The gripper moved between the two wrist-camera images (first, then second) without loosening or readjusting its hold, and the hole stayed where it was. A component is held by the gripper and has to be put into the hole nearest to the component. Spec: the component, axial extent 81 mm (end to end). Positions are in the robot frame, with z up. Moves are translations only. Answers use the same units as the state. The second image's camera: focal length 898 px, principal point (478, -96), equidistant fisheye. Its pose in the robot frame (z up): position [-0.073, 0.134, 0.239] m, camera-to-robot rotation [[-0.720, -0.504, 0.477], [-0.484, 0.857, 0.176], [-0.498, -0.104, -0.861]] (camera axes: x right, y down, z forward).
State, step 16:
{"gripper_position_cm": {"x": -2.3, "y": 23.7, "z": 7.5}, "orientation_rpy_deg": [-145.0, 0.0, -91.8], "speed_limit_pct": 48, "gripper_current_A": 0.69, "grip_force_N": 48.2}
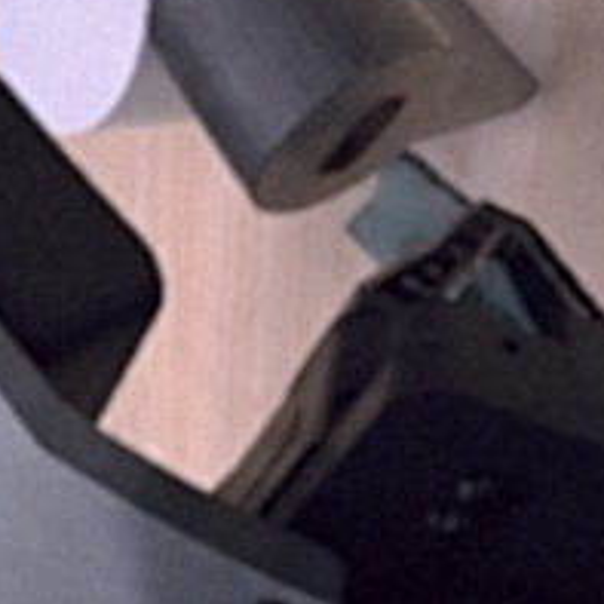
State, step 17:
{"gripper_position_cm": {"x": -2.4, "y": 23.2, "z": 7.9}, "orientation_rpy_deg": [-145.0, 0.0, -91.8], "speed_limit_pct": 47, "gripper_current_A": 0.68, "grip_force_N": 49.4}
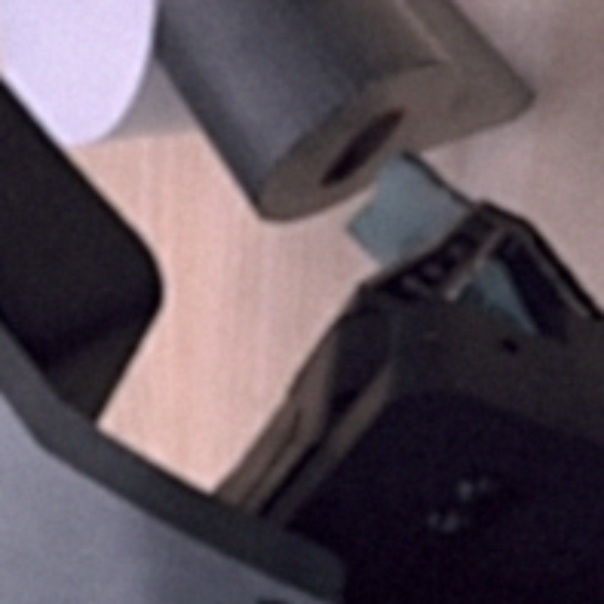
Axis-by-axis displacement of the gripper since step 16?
{"x": -0.1, "y": -0.5, "z": 0.4}

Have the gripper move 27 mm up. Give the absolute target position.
{"x": -2.4, "y": 23.2, "z": 10.6}
